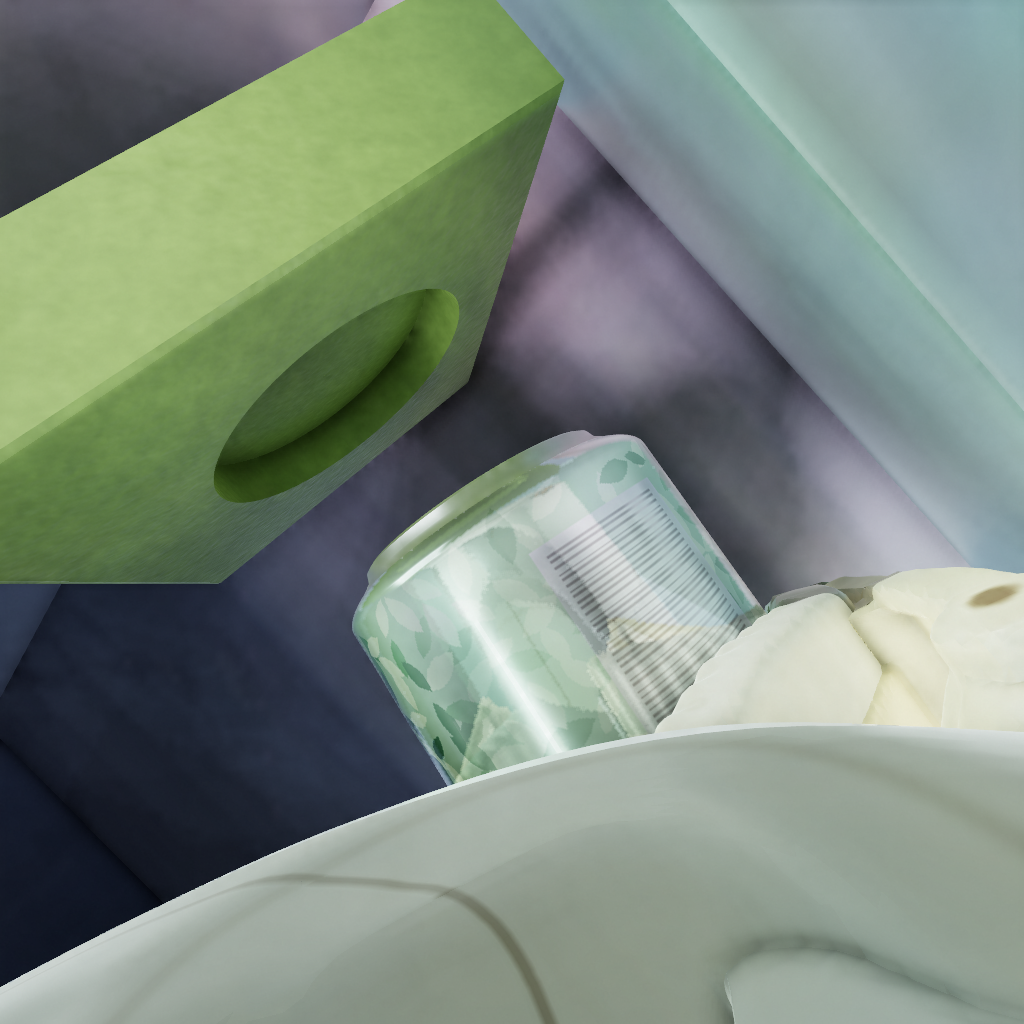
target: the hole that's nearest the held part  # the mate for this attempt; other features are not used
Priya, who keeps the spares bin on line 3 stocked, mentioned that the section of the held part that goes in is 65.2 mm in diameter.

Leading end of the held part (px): (480, 505)
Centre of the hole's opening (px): (350, 404)
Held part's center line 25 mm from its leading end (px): (550, 611)
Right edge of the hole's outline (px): (459, 309)
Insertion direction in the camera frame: [-0.67, -0.74, -0.04]
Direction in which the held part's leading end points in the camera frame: [-0.55, -0.83, 0.11]
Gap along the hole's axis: 37 mm
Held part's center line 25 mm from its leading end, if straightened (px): (563, 597)
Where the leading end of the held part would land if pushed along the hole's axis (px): (353, 365)
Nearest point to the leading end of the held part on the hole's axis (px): (460, 524)
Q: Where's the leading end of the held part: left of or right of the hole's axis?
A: Right
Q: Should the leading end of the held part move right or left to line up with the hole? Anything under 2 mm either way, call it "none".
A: Left
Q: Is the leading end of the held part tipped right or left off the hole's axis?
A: Right
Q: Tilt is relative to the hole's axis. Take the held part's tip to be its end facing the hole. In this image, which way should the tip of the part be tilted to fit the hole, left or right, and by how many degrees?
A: Left, 9 degrees
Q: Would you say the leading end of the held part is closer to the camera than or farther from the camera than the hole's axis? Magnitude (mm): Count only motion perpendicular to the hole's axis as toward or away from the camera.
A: 16 mm closer
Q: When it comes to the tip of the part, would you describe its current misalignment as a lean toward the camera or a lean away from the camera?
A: Away
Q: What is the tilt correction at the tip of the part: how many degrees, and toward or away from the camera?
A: 8° toward the camera
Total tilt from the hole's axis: 12 degrees
